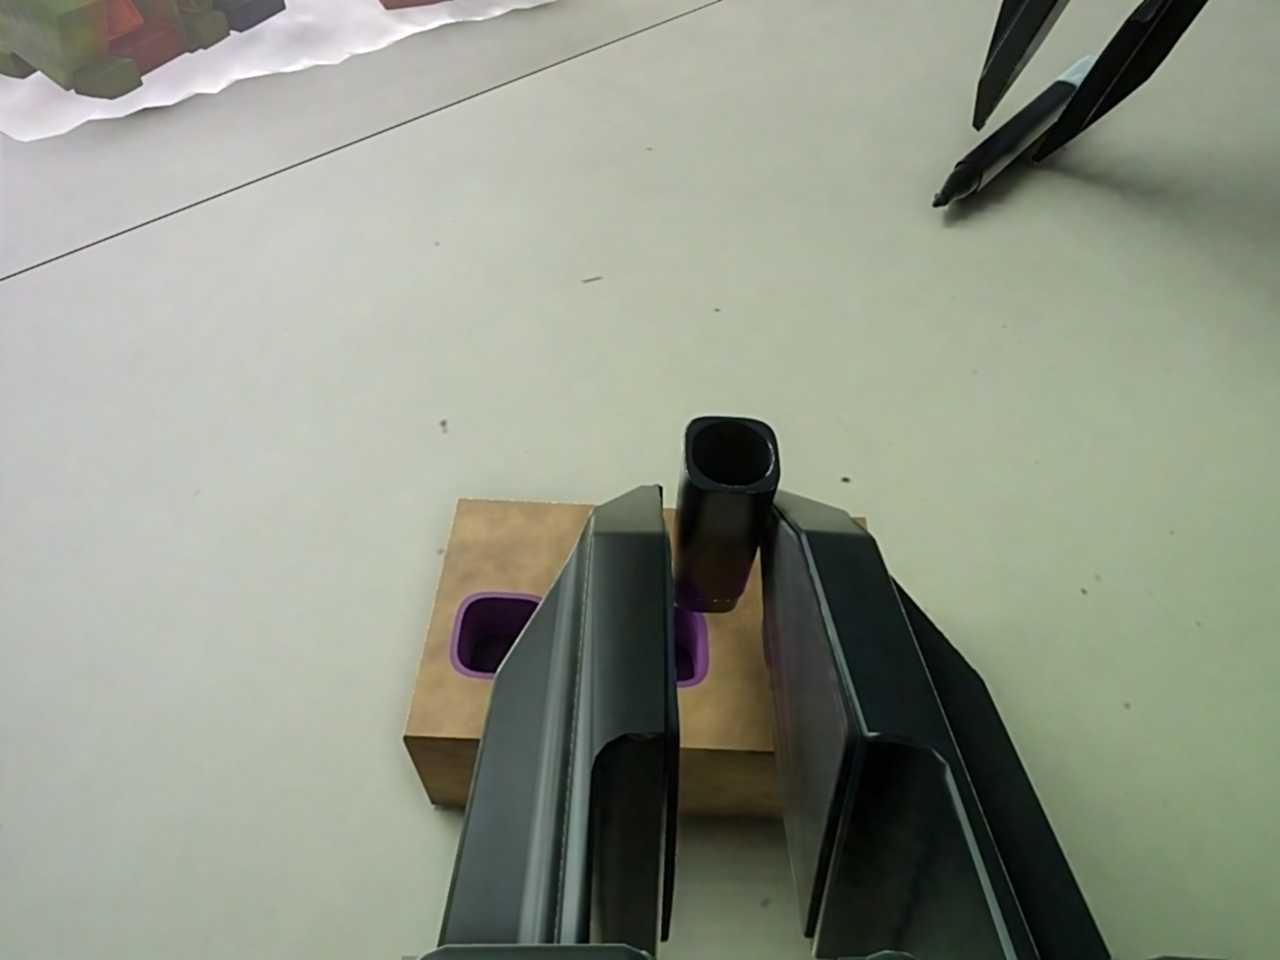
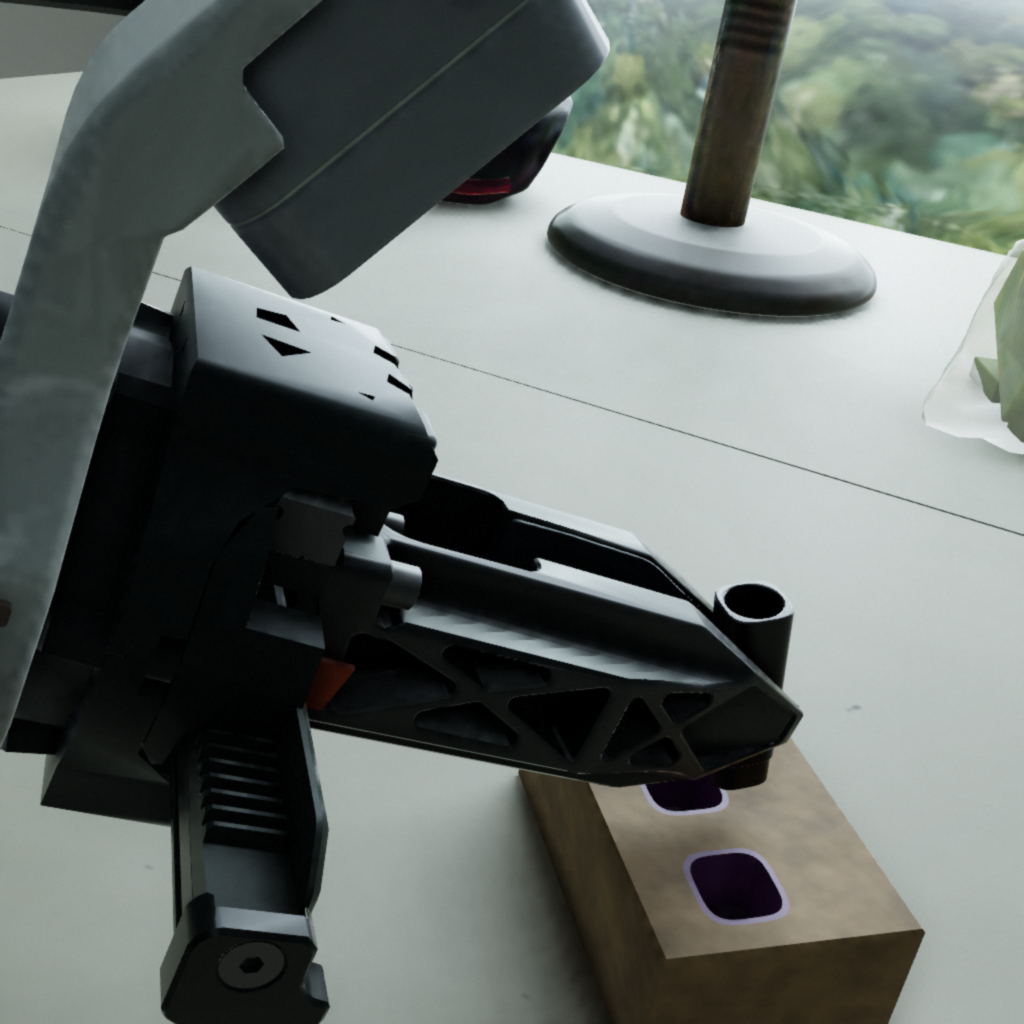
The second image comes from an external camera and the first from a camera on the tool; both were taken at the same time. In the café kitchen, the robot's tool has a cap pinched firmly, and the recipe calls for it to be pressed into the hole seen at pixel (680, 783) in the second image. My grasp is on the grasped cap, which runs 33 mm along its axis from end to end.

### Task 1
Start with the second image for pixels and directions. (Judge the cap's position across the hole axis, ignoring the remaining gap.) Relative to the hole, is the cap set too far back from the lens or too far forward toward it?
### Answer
Too far forward toward the lens, 2 mm.
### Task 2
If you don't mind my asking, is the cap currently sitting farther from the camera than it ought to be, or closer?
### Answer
closer
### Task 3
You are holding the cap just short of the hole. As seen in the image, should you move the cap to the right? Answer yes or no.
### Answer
No
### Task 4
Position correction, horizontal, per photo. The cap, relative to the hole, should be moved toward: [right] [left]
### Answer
Left
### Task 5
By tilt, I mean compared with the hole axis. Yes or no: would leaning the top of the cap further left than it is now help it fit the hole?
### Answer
no
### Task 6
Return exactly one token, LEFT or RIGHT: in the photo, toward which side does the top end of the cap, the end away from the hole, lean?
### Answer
LEFT
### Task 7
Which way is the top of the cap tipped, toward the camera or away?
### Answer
toward
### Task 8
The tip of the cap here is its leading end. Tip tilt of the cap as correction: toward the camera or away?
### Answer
As correction, the tip should be tilted 3° toward the camera.
